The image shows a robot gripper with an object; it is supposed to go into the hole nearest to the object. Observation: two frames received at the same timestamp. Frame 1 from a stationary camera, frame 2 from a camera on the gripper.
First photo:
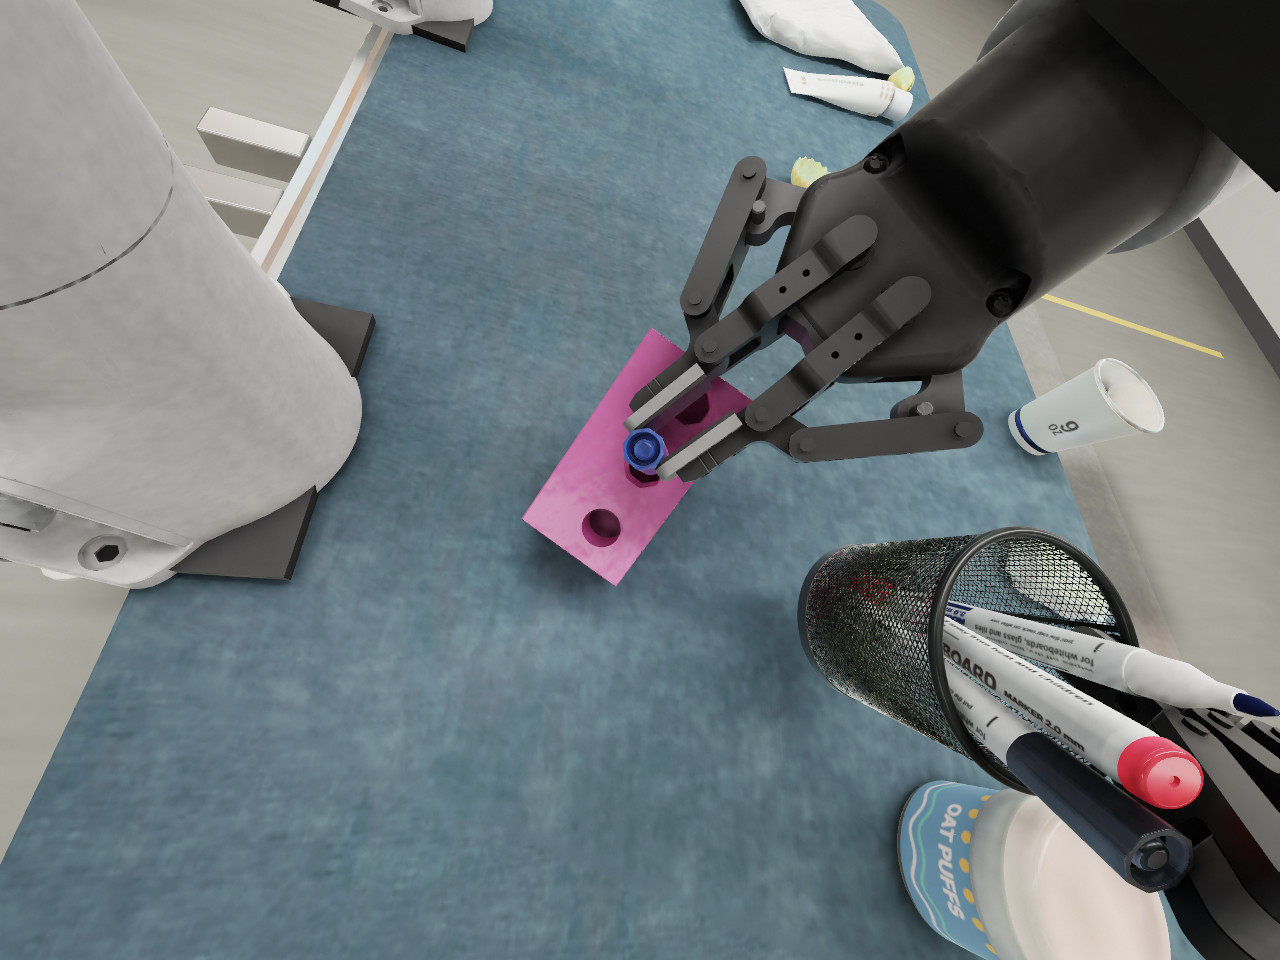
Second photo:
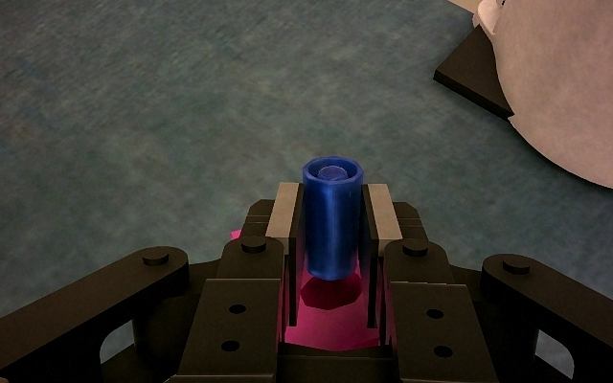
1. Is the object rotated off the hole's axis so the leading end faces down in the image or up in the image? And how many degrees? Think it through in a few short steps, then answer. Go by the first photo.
Leading end at (652, 458)
30 mm back along its center line: (643, 449)
If it were straight, that would be at (647, 463)
The difference has a component of 14.8 px up in the image
At about 2.6 px/mm, that's 14.8 / 2.6 = 5.7 mm
Its tail end leans asin(5.7 / 30) = 11° that way, so its leading end points down in the image
Answer: Down, 11 degrees

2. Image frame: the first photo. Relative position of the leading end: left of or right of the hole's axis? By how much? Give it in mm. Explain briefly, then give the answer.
Leading end at (652, 458), hole at (644, 467)
Gap along the axis ≈ 13.2 mm
Pushed straight in, it lands at (653, 456)
Its miss has a component of 9.2 px right
Scale that way ≈ 2.06 px/mm
Offset = 9.2 / 2.06 = 4.5 mm
Answer: Right, 4.5 mm

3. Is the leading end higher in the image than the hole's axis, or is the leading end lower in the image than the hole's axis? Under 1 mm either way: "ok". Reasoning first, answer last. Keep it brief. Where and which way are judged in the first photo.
Leading end at (652, 458), hole at (644, 467)
Gap along the axis ≈ 13.2 mm
Pushed straight in, it lands at (653, 456)
Its miss has a component of 11.3 px up in the image
Scale that way ≈ 2.06 px/mm
Offset = 11.3 / 2.06 = 5.5 mm
Answer: Higher
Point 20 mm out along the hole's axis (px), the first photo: (641, 471)
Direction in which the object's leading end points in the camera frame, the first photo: [0.14, 0.07, 0.99]
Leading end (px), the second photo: (330, 264)
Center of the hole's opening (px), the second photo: (332, 289)
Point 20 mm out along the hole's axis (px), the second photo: (320, 233)
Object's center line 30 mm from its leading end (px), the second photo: (332, 172)
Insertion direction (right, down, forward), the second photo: [0.19, 0.89, 0.41]
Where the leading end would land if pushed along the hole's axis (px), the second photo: (338, 301)

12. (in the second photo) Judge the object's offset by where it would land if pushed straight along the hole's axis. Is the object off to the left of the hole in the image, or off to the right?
It's off to the right.

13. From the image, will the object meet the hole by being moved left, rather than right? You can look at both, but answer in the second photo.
Yes
